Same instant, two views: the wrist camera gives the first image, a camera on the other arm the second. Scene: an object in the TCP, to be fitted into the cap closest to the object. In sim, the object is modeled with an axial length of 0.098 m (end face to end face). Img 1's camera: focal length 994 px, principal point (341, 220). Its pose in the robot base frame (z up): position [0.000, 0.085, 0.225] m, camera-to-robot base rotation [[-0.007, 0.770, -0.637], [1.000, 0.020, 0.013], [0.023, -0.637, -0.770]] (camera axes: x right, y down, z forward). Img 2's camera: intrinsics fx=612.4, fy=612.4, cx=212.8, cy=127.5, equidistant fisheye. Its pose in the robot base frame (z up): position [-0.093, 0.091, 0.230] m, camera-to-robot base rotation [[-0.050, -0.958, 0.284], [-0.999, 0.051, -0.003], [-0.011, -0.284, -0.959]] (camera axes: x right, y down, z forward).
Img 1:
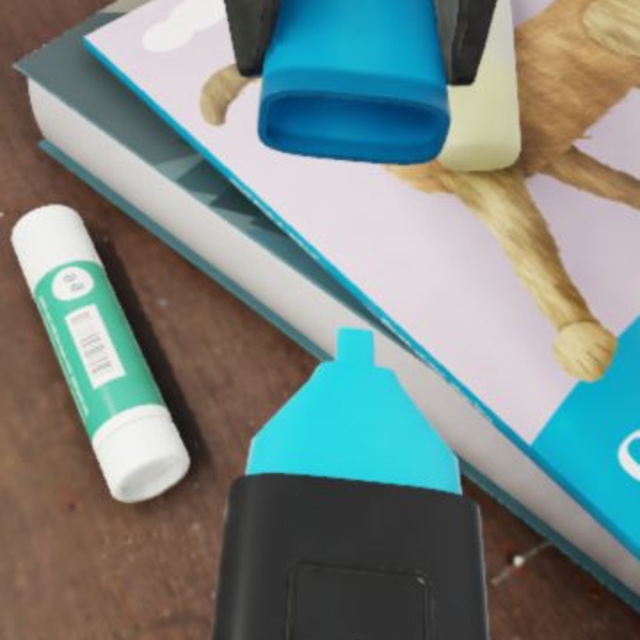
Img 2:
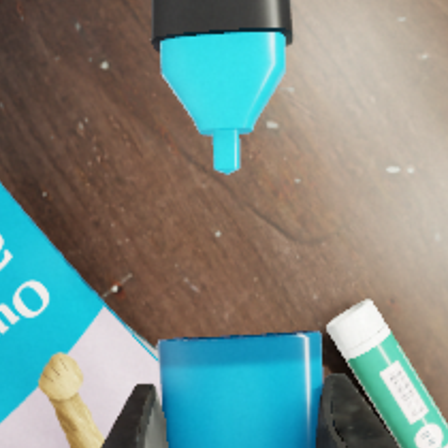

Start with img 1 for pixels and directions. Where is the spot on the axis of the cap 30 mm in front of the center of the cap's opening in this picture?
(353, 307)
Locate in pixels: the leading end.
(355, 329)
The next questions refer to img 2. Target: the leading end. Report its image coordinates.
(227, 174)
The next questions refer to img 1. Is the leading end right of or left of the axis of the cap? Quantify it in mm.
Right, 0.3 mm
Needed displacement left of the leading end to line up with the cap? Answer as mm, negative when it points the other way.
0.3
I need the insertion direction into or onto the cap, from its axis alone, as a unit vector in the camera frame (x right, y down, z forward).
[0.01, -0.78, 0.62]
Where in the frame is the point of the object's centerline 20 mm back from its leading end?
(352, 468)
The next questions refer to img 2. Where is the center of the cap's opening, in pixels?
(239, 336)
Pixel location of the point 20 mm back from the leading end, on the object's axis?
(223, 69)
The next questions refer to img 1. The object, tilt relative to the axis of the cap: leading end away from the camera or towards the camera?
Away
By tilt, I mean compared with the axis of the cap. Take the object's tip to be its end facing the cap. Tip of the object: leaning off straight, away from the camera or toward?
Away
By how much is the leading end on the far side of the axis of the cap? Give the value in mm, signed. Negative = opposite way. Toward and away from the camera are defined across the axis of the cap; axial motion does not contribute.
5.8
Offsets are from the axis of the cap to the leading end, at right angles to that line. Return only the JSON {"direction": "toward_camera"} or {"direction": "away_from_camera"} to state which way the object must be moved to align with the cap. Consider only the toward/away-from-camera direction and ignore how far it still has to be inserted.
{"direction": "toward_camera"}
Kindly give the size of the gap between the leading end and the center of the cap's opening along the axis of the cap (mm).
29.4 mm
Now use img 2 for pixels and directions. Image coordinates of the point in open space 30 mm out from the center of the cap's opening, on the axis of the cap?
(229, 163)
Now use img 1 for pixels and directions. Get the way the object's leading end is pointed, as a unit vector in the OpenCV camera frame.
[0.03, -0.70, 0.71]
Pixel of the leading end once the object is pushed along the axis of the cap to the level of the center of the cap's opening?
(355, 156)
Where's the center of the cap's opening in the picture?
(353, 128)
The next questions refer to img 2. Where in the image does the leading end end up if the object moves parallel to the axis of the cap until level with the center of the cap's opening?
(236, 335)
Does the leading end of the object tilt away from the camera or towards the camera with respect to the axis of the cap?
Away
